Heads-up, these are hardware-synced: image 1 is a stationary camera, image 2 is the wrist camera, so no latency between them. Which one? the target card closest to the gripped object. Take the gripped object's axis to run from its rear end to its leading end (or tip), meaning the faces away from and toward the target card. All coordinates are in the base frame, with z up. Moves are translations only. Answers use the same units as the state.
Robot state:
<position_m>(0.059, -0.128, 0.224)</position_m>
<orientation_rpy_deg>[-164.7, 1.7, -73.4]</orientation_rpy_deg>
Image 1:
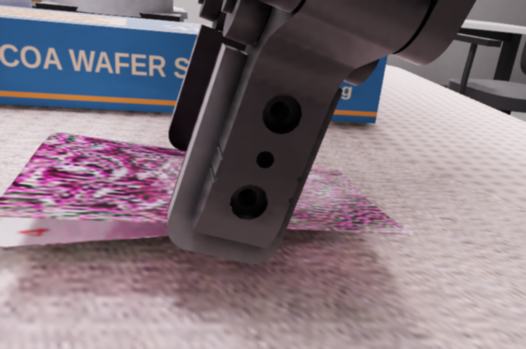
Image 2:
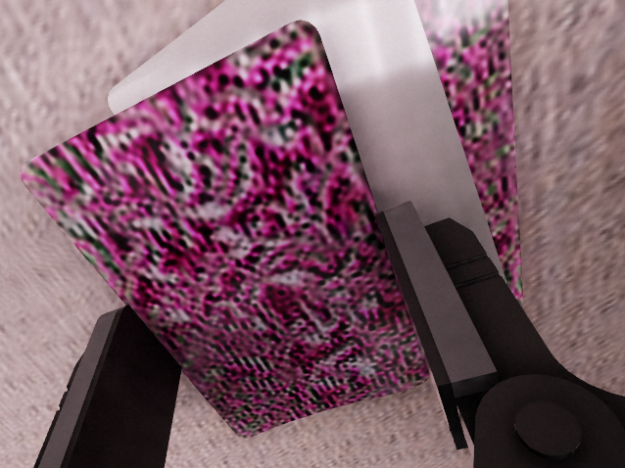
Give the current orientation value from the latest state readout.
[-164.7, 1.7, -73.4]

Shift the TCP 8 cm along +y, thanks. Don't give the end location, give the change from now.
(0.000, 0.080, 0.000)
